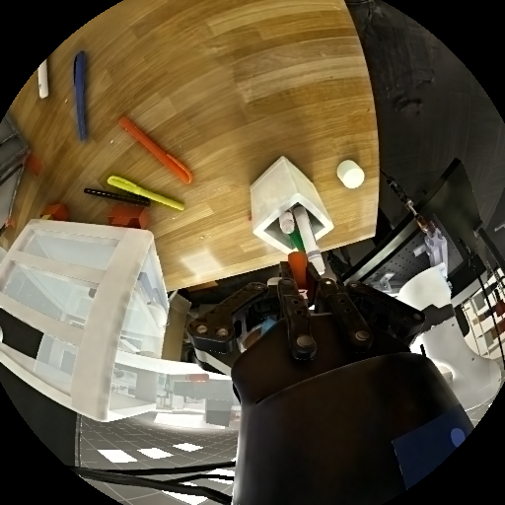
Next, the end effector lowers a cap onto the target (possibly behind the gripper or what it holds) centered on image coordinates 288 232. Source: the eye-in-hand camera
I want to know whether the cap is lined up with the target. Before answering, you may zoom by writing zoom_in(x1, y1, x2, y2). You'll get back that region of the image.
zoom_in(240, 210, 340, 310)
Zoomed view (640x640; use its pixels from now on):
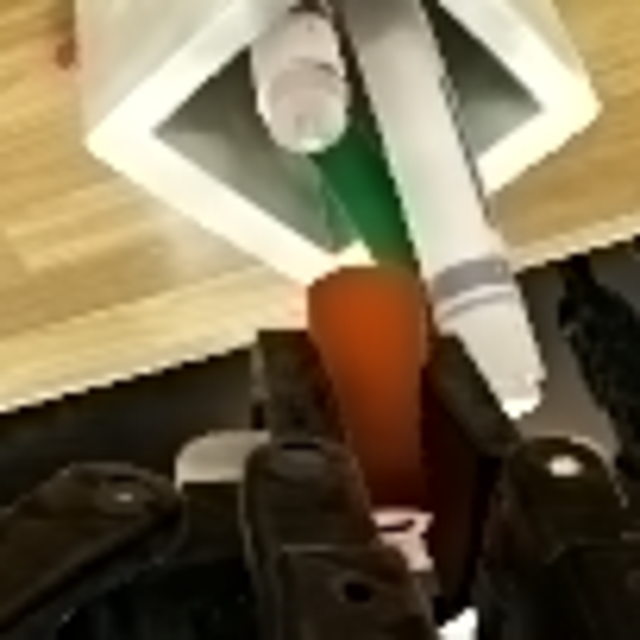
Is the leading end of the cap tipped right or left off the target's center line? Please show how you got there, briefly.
Leading end at (363, 289)
30 mm back along its center line: (380, 504)
If it were straight, that would be at (404, 480)
The difference has a component of 28.0 px left
At about 8.03 px/mm, that's 28.0 / 8.03 = 3.5 mm
Its tail end leans asin(3.5 / 30) = 7° that way, so its leading end points right
=> right
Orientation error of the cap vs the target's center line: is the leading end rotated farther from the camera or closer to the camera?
closer
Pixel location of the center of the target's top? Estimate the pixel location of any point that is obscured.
(312, 143)
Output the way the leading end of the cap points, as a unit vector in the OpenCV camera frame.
[0.02, -0.89, 0.45]
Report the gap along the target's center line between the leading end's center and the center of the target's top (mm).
26.7 mm
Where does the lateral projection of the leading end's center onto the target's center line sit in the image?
(343, 282)
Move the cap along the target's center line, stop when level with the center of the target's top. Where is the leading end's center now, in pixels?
(331, 151)
